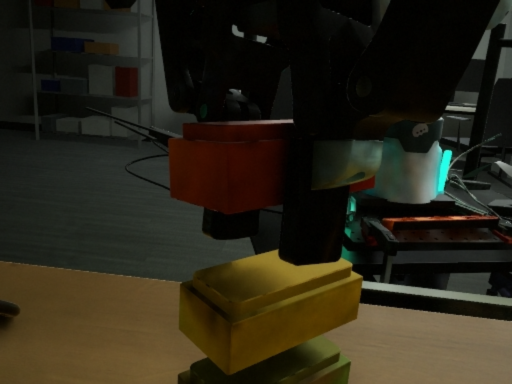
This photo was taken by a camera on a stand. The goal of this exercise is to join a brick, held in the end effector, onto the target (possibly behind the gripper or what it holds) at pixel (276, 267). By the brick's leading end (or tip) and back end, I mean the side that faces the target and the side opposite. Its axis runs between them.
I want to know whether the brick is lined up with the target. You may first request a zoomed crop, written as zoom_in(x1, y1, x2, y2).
zoom_in(150, 74, 460, 384)
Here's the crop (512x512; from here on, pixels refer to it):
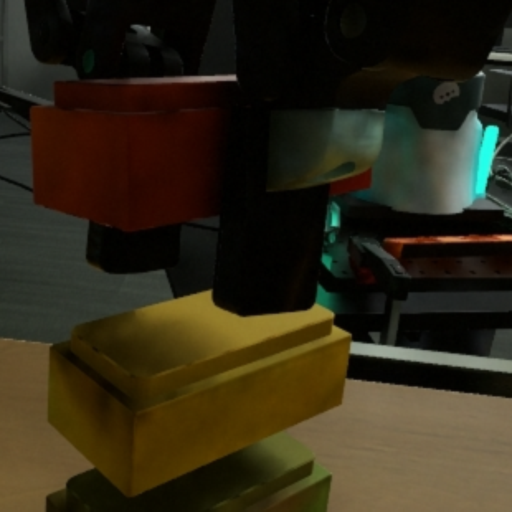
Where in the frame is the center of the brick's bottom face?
(210, 196)
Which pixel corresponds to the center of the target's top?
(209, 320)
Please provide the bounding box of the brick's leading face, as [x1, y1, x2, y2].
[32, 171, 372, 232]
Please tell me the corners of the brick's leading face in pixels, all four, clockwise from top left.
(32, 204), (265, 171), (372, 188), (127, 232)
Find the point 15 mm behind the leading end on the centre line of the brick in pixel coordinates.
(210, 122)
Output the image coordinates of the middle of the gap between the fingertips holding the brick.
(194, 291)
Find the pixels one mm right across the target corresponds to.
4.5
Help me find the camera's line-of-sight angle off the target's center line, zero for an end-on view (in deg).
64.9
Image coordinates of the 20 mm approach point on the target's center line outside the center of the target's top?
(216, 236)
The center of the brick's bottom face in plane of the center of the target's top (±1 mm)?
No
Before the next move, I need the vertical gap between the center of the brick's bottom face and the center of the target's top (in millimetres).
31.2
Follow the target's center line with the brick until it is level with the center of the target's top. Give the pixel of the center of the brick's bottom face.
(198, 335)
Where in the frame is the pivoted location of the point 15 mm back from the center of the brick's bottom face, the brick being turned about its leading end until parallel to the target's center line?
(216, 123)
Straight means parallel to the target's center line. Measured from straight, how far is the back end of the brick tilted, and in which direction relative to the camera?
5.5°, away from the camera
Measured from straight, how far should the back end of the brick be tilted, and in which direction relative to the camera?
5.5°, toward the camera
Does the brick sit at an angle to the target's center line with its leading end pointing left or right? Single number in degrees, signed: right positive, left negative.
4.6
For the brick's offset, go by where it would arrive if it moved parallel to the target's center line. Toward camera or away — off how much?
8.3 mm toward the camera.
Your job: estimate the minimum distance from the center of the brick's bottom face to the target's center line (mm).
8.5
